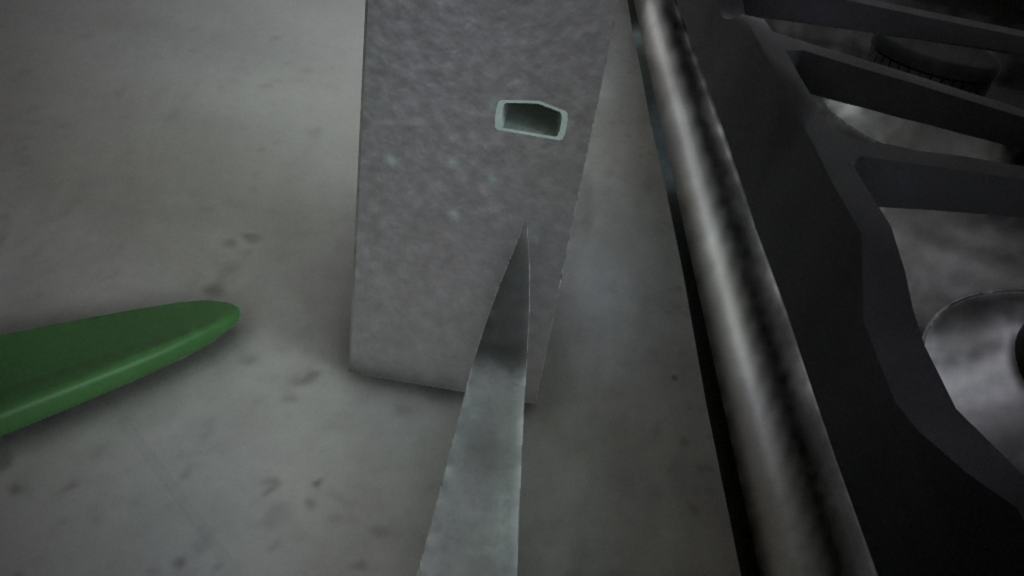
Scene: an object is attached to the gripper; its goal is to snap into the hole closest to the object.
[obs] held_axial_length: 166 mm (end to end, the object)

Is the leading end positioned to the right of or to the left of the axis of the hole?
Right

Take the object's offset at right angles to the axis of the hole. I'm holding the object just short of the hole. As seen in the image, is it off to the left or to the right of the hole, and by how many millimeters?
To the right, 1.8 mm

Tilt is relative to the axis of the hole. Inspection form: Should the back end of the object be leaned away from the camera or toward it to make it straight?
The back end should be leaned 2° toward the camera.

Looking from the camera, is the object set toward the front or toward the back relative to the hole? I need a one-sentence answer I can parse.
It is set toward the back.

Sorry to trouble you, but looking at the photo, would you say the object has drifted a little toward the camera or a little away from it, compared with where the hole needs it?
away
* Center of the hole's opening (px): [531, 117]
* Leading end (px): [525, 223]
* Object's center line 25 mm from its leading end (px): [507, 339]
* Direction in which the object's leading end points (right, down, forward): [0.09, -0.57, 0.82]
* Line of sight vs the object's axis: 31 deg
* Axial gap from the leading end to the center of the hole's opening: 21.5 mm
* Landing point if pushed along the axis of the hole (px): [536, 155]
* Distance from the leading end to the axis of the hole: 6.2 mm
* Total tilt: 2 deg
